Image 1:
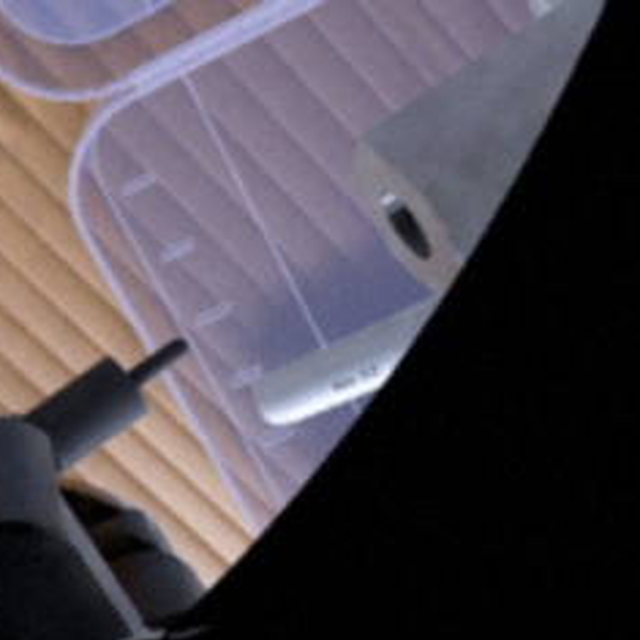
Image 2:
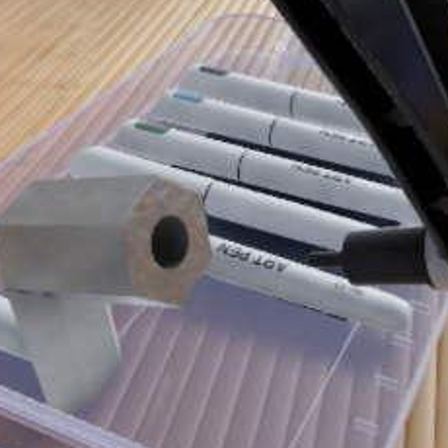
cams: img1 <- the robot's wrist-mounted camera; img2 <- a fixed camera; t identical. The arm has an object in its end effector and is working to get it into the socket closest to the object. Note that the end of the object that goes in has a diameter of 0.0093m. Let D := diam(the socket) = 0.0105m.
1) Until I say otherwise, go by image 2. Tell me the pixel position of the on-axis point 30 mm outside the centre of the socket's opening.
(302, 243)

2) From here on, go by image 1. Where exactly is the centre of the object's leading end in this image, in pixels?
(186, 342)

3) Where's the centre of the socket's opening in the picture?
(405, 225)

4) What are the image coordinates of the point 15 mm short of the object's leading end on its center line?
(93, 408)

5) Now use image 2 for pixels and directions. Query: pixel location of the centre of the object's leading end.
(308, 260)

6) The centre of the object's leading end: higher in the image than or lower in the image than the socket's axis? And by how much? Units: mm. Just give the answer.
2.8 mm lower

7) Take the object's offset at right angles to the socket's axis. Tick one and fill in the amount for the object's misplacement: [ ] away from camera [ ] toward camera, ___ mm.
Toward camera, 1.0 mm

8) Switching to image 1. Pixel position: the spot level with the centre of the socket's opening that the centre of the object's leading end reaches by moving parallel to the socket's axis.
(392, 206)

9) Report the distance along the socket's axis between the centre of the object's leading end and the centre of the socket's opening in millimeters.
31.8 mm

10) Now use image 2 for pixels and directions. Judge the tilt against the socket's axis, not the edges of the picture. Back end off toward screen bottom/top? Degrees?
Toward screen top, 4°

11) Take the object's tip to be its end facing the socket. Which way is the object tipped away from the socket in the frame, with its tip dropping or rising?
dropping

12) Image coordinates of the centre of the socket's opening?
(170, 242)

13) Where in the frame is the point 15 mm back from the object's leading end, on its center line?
(385, 255)

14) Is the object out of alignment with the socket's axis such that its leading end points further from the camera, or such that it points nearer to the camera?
further

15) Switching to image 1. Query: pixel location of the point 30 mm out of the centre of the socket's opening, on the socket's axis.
(211, 353)

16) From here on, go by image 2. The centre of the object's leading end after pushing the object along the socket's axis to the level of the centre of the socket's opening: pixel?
(166, 256)
